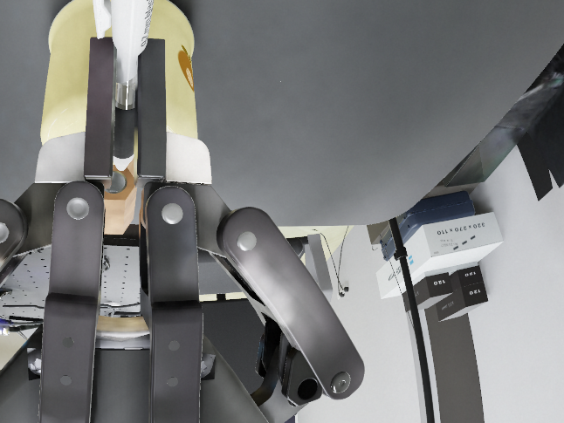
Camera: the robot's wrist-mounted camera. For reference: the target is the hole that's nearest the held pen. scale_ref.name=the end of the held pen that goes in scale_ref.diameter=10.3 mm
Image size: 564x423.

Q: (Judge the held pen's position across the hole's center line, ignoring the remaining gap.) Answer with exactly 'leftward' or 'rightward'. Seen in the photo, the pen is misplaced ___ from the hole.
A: rightward
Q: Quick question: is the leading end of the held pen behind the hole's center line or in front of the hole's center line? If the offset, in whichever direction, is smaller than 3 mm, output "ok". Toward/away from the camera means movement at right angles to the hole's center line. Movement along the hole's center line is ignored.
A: In front
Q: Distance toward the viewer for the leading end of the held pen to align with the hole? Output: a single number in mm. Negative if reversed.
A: -10
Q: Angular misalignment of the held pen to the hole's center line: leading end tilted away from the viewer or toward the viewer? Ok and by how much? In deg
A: Away, 8.6°
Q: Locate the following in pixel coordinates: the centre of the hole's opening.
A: [113, 181]
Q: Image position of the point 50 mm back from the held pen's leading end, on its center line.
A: [125, 101]
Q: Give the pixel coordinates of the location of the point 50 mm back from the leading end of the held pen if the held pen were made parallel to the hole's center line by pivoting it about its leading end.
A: [125, 83]
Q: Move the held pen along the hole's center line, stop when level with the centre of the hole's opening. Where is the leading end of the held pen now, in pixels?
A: [119, 200]
